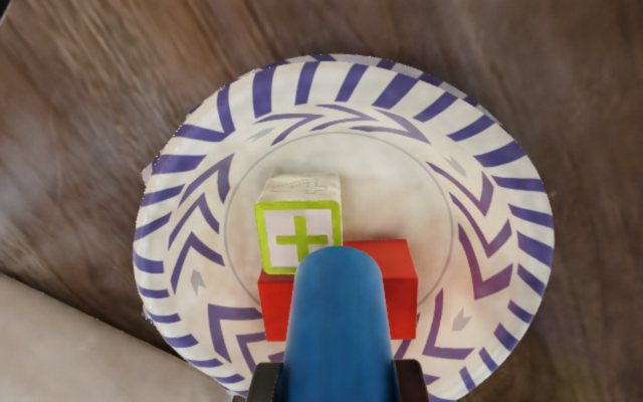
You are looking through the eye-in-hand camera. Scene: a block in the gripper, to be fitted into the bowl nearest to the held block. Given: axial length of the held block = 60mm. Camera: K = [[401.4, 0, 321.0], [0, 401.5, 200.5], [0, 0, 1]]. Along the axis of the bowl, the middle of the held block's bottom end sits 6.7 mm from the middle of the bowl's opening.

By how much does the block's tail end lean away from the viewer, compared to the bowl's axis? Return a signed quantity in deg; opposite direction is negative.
8
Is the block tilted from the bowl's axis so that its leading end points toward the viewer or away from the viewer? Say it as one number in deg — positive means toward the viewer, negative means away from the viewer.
8
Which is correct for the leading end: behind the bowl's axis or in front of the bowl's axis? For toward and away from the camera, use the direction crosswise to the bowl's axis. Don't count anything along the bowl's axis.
In front
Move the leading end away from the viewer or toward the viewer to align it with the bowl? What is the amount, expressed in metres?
0.006 m away
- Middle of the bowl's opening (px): [340, 282]
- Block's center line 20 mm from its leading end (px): [338, 326]
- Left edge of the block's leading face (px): [294, 279]
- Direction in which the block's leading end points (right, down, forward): [0.03, -0.52, 0.86]
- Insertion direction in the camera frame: [0.05, -0.40, 0.92]
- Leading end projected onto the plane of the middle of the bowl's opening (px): [338, 268]
